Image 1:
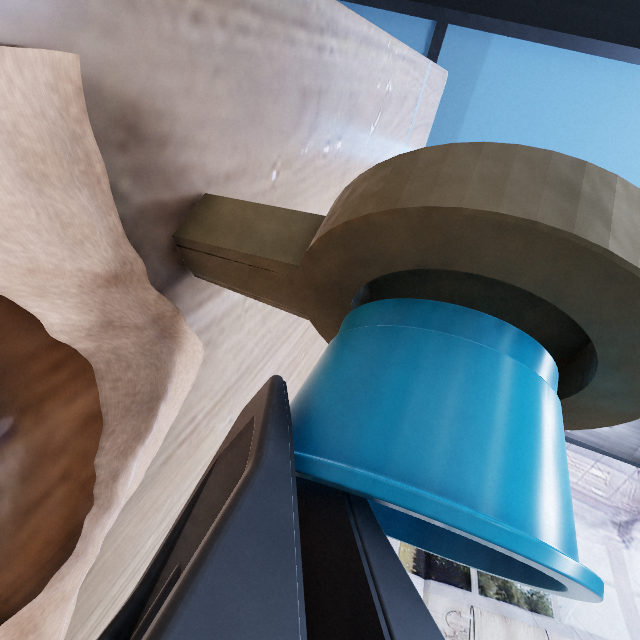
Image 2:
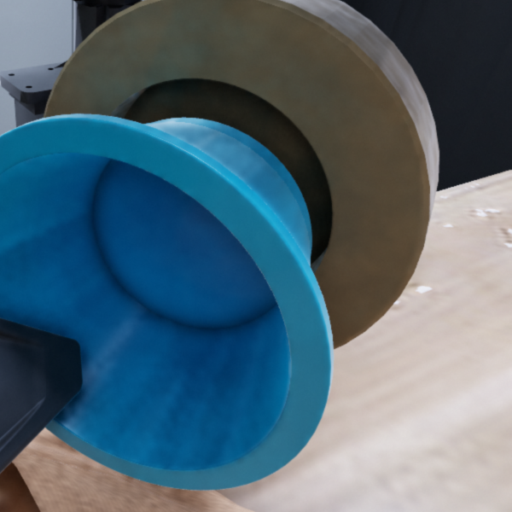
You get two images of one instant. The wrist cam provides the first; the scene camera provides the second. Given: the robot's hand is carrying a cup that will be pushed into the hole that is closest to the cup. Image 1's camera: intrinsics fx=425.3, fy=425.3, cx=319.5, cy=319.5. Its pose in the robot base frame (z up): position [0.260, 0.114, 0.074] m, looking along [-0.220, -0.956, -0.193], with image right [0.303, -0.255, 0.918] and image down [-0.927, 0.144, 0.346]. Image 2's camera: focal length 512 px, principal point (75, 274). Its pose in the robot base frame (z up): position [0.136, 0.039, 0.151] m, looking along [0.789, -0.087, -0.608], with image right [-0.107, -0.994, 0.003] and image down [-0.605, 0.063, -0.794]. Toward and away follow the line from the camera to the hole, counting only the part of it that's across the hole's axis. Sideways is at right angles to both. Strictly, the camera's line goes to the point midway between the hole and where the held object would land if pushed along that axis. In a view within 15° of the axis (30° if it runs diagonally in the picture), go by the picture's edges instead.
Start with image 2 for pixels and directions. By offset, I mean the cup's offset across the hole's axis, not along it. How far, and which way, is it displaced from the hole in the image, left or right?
2.9 mm right

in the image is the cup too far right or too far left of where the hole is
too far right

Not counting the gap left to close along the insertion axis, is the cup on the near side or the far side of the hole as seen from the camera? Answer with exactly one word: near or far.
far

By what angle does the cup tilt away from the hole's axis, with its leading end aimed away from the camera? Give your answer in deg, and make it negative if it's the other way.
+3.3

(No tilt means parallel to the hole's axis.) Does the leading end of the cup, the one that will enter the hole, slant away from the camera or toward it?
away
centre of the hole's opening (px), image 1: (459, 347)
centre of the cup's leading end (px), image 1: (439, 359)
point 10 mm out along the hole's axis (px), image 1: (449, 380)
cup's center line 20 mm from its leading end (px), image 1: (421, 431)
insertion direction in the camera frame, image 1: [0.40, -0.80, 0.45]
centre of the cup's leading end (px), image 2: (188, 233)
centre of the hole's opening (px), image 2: (193, 210)
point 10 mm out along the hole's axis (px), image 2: (175, 228)
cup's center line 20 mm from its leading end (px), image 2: (153, 272)
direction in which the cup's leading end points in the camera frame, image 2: [0.53, -0.47, 0.70]
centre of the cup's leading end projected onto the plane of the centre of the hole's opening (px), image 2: (196, 224)
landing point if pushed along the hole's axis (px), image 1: (444, 344)
